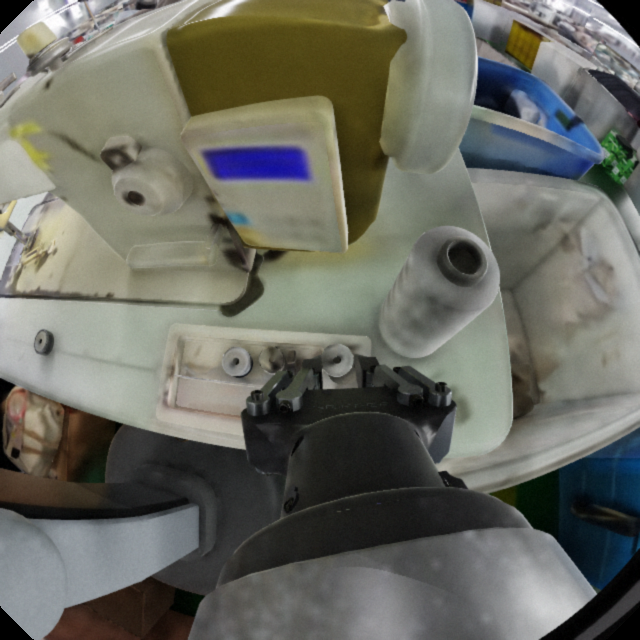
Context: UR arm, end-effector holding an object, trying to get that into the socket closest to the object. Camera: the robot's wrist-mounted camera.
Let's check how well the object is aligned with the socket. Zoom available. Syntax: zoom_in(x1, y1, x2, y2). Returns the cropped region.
zoom_in(280, 310, 380, 410)
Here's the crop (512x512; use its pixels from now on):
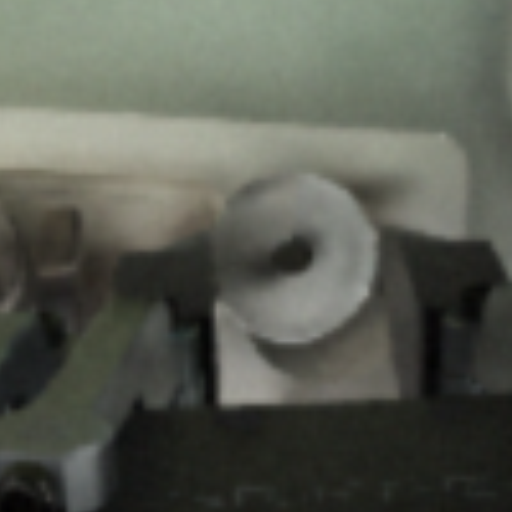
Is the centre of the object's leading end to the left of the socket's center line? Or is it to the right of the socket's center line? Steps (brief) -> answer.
Bottom at (289, 261), socket at (324, 297)
Gap along the axis ≈ 1.9 mm
Pushed straight in, it lands at (288, 263)
Its miss has a component of 34.9 px left
Scale that way ≈ 6.25 px/mm
Offset = 34.9 / 6.25 = 5.6 mm
Final answer: left
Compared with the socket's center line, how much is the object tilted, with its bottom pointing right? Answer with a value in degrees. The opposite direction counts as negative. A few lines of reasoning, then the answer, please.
Bottom at (289, 261)
10 mm back along its center line: (291, 255)
If it were straight, that would be at (291, 249)
The difference has a component of 0.3 px right
At about 6.56 px/mm, that's 0.3 / 6.56 = 0.0 mm
Its rear end leans asin(0.0 / 10) = 0° that way
Final answer: 0
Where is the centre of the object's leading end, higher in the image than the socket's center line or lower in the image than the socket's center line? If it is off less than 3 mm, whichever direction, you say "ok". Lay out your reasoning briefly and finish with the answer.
Bottom at (289, 261), socket at (324, 297)
Gap along the axis ≈ 1.9 mm
Pushed straight in, it lands at (288, 263)
Its miss has a component of 33.6 px toward the top of the picture
Scale that way ≈ 6.14 px/mm
Offset = 33.6 / 6.14 = 5.5 mm
Final answer: higher
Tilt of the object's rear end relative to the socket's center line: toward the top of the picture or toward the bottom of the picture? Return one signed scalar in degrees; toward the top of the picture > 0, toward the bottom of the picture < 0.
-6
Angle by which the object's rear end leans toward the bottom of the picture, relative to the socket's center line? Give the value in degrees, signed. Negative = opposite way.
+6
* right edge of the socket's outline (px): (410, 295)
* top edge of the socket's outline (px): (322, 212)
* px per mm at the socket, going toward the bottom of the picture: 6.2
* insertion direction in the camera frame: [0.02, 0.32, 0.95]
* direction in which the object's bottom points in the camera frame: [0.01, 0.23, 0.97]
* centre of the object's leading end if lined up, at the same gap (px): (325, 295)
